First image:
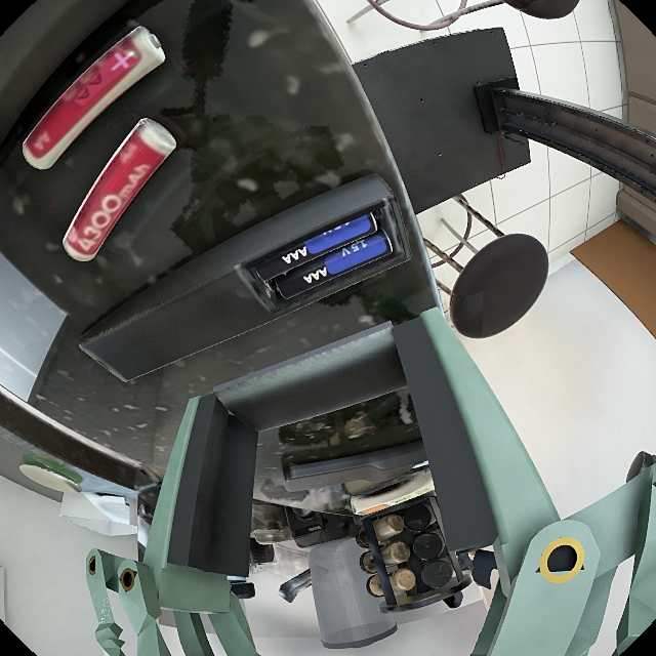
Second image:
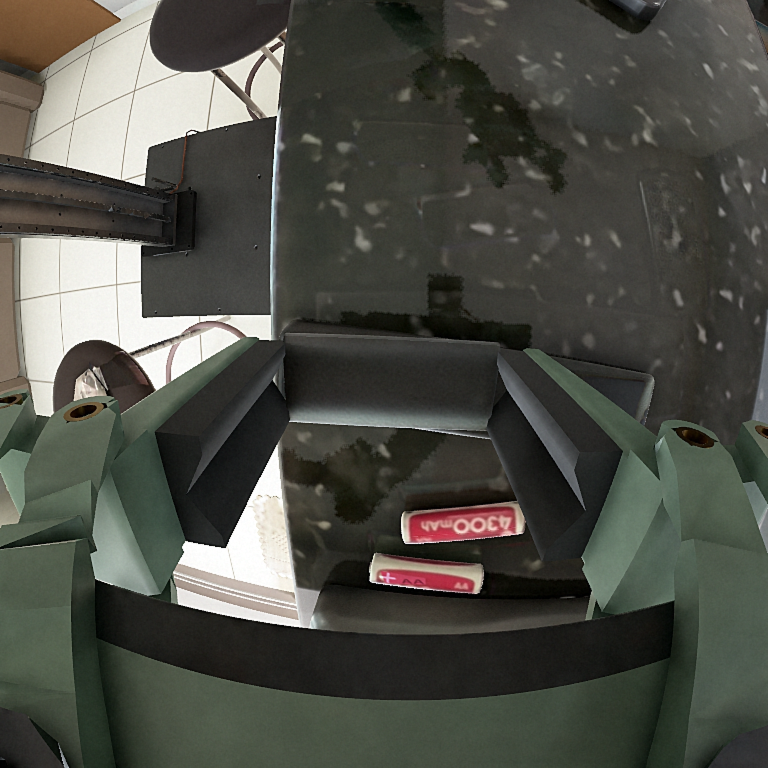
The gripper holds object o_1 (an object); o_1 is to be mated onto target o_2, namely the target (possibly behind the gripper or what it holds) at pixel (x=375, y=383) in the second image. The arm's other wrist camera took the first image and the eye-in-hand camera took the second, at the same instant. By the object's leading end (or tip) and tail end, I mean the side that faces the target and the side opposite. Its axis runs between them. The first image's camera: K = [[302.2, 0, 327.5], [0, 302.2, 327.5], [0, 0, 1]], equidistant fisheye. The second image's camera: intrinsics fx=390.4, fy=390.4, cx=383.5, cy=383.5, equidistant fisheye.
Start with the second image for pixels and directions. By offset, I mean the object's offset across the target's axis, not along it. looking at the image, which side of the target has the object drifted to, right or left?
right
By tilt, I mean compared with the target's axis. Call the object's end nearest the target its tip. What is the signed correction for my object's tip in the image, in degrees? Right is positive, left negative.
7°
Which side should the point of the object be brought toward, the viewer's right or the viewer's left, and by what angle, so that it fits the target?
The viewer's right, 7°
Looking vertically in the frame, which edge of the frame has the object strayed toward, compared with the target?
The top edge
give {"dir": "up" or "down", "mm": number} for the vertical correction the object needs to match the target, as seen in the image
{"dir": "down", "mm": 9.0}
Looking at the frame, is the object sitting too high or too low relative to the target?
Too high
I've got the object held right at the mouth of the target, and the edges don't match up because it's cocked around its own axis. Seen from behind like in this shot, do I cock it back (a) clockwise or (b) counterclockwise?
a
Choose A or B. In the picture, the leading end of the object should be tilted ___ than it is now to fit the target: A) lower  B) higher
A
